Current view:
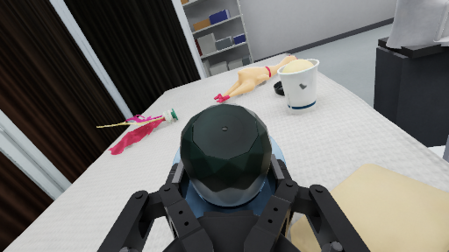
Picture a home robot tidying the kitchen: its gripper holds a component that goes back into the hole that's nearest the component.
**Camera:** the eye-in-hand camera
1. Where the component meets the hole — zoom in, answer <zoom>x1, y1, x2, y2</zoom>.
<zoom>150, 100, 290, 240</zoom>
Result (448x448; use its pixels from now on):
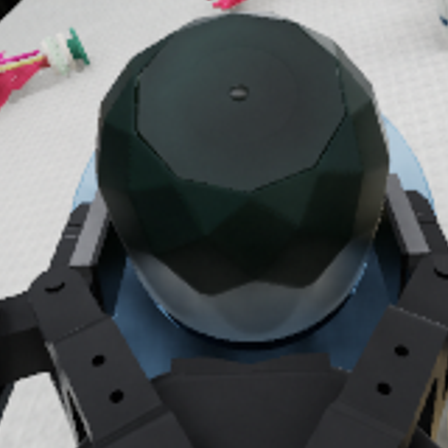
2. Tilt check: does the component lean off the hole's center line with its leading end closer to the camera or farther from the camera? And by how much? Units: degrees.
6° closer
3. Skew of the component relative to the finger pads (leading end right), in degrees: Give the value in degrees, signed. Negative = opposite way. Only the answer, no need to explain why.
1
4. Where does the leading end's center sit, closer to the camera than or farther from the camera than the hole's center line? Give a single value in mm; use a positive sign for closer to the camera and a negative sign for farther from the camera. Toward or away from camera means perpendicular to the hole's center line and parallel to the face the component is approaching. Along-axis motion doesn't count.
-0.8
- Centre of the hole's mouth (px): [250, 220]
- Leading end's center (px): [248, 209]
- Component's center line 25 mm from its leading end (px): [245, 174]
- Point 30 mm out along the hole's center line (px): [246, 192]
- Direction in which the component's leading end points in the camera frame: [0.05, 0.55, 0.83]
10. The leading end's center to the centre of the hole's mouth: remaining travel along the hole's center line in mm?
Hard to tell from this far: roughly 6 to 26 mm. A closer look would settle it.
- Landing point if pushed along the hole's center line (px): [250, 218]
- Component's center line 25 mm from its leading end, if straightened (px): [245, 183]
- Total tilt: 6°
